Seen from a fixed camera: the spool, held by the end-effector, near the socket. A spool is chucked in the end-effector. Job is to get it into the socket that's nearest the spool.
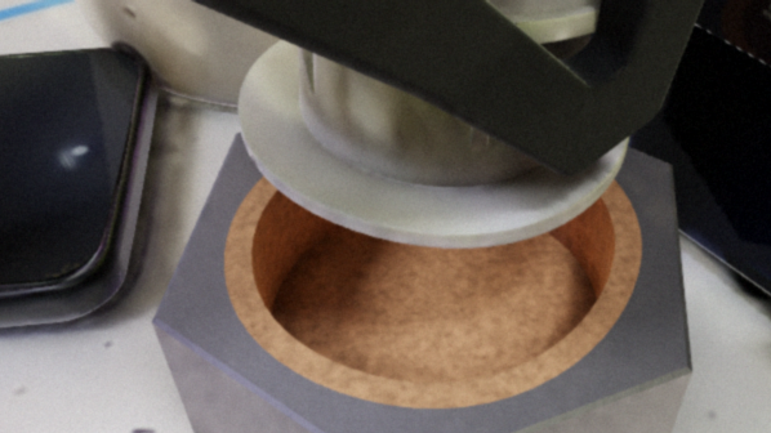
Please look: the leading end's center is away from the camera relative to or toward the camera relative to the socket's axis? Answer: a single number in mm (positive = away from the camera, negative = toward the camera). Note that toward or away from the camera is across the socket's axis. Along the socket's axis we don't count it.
5.4

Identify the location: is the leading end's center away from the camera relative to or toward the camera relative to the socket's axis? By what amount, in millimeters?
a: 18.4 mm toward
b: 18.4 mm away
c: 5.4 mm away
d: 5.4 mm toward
c

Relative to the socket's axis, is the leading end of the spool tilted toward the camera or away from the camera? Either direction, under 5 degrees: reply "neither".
neither

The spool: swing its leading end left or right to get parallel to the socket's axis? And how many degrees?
right, 5 degrees

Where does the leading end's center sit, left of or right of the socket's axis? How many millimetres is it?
right, 0.6 mm

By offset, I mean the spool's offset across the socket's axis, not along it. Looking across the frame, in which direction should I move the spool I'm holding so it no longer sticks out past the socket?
To the left.
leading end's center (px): (437, 114)
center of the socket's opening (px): (434, 234)
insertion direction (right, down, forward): [0.00, 0.68, 0.73]
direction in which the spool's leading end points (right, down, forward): [-0.08, 0.69, 0.72]
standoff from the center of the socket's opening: 19.7 mm
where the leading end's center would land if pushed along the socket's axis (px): (437, 211)
